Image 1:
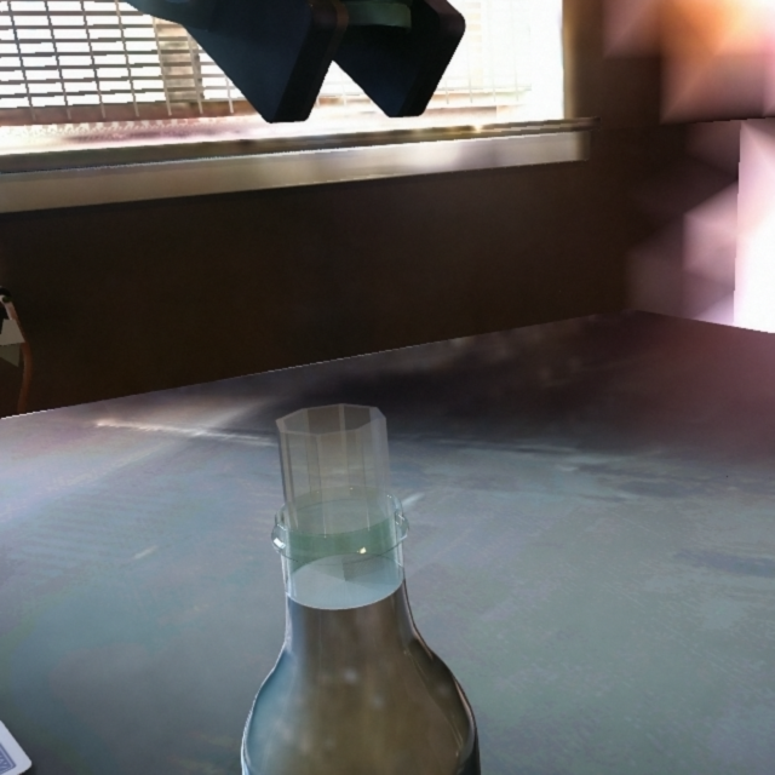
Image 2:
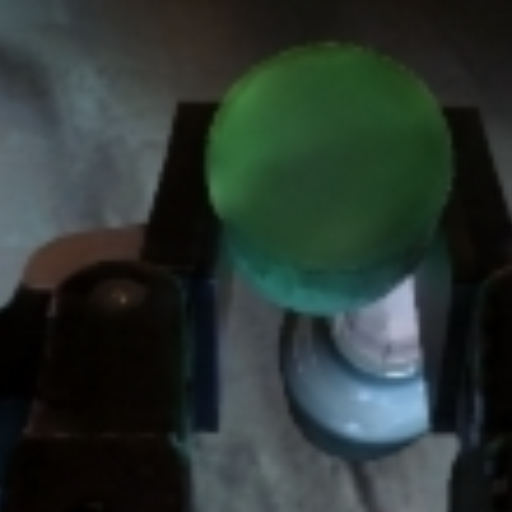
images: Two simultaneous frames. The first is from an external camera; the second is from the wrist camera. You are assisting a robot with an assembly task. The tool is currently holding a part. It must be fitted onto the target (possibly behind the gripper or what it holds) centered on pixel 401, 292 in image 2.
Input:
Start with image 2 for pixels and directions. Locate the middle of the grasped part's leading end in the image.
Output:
(325, 213)

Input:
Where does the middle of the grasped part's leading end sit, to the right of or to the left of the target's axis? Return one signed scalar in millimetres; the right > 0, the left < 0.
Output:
-14.8

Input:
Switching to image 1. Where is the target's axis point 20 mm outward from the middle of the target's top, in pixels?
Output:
(319, 310)

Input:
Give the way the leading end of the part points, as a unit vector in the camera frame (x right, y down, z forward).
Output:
[0.08, 0.96, 0.26]

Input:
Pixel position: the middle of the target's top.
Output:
(330, 418)

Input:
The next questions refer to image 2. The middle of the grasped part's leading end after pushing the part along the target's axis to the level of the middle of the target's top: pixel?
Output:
(319, 313)

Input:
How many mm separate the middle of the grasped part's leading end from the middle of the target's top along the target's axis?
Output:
66.6 mm

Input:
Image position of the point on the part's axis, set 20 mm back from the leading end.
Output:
(329, 161)

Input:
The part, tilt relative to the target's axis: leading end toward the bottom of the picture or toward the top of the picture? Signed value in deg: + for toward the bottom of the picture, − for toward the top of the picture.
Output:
0

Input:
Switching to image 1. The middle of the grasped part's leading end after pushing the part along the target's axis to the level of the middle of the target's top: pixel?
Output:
(370, 396)

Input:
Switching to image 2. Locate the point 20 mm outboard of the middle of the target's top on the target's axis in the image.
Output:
(411, 267)

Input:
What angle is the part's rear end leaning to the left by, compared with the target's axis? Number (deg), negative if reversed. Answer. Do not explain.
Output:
0

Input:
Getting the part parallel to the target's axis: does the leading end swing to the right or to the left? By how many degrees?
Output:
0°

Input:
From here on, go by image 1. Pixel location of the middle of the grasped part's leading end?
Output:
(341, 37)

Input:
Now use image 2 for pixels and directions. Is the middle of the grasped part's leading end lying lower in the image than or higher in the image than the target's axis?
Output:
lower

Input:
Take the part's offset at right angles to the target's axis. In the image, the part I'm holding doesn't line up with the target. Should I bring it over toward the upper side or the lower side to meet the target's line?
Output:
upper

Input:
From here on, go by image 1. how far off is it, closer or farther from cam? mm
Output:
farther, 12.8 mm

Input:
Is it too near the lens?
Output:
No
